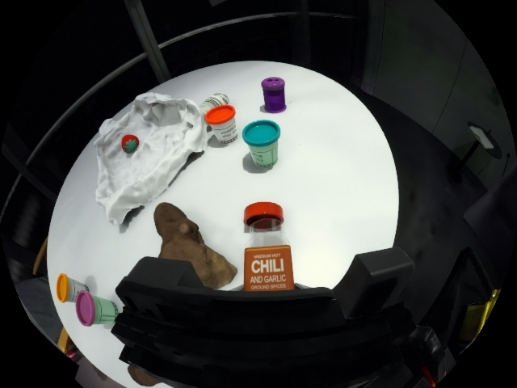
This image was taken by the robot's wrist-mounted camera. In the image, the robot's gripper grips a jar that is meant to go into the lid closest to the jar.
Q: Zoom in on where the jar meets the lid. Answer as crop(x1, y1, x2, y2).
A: crop(200, 200, 320, 320)
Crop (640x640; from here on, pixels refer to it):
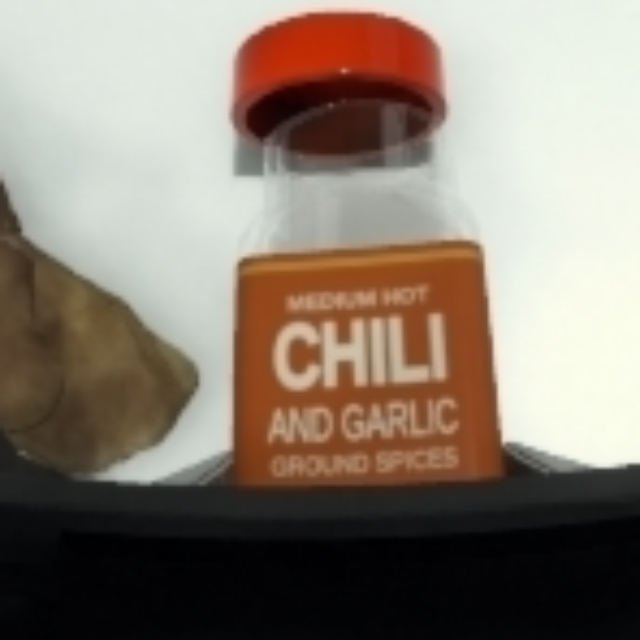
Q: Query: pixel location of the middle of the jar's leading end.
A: [359, 150]
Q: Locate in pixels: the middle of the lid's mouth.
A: [339, 119]
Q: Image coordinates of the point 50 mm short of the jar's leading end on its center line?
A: [369, 391]
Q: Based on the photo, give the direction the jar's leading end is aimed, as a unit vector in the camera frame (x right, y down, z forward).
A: [-0.01, -0.76, 0.65]
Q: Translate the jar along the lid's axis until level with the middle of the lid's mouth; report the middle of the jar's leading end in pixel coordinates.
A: [358, 119]
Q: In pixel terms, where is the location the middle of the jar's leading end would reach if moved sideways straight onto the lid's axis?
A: [339, 150]
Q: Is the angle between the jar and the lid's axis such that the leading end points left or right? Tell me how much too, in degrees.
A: left, 1°
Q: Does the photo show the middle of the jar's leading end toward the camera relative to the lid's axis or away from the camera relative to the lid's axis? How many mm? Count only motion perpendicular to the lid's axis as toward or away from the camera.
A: Unclear from this view: probably between 6.0 mm toward and 4.0 mm away. I'd look again from closer, or from another side.
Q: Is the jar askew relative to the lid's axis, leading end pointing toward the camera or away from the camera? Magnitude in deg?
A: away, 9°
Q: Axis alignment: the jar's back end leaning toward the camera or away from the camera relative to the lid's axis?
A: toward
